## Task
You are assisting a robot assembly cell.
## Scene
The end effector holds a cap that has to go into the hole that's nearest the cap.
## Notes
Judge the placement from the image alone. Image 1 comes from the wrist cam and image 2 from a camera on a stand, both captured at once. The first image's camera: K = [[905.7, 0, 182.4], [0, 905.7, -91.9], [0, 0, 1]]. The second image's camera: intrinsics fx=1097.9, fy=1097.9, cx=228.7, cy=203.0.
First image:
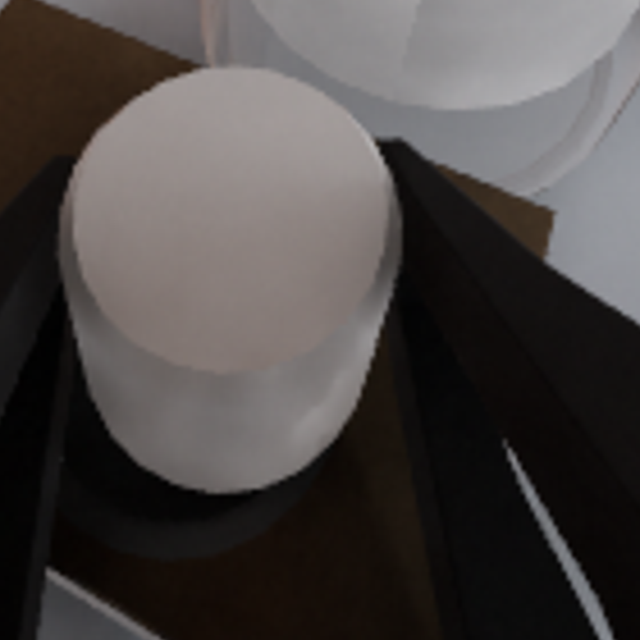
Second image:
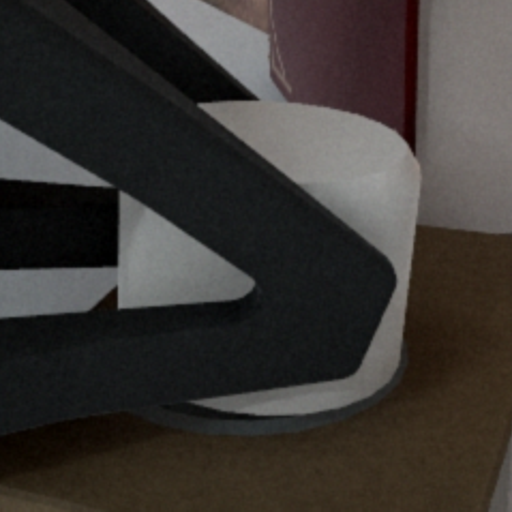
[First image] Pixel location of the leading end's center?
(226, 318)
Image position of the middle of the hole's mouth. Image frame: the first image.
(181, 342)
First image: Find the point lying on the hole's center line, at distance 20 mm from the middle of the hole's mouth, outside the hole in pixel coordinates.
(178, 285)
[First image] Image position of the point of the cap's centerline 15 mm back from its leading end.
(227, 265)
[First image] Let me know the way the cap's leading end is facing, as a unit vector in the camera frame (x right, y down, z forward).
[0.02, 0.72, 0.69]
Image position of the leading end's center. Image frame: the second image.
(258, 341)
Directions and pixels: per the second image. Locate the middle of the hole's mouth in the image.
(244, 347)
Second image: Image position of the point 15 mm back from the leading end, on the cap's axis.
(262, 239)
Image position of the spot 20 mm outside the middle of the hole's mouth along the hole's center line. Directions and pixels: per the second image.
(239, 217)
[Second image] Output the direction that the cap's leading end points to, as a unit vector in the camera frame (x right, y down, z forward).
[-0.03, 0.93, 0.37]
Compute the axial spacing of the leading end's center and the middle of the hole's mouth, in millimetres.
4.0
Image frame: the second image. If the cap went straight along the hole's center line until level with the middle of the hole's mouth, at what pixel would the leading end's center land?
(259, 367)
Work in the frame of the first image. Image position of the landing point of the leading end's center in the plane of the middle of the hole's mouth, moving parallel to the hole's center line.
(225, 329)
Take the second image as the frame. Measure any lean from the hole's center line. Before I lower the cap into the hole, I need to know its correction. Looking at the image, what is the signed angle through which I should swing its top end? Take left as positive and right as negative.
4.1°
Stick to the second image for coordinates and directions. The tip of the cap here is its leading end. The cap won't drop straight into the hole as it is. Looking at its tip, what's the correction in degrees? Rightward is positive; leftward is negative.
+4.1°
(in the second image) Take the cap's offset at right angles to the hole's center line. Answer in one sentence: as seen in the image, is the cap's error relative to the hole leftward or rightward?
Its error is rightward.
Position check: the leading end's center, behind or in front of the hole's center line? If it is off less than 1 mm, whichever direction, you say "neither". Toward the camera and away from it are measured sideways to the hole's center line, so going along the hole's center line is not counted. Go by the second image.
In front
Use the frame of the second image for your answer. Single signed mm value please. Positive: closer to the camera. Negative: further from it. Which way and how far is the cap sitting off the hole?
5.5
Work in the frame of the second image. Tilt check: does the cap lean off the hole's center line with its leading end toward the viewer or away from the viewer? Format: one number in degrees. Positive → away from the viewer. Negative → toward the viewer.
-0.5
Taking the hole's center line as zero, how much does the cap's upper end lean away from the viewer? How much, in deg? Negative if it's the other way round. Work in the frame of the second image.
0.5
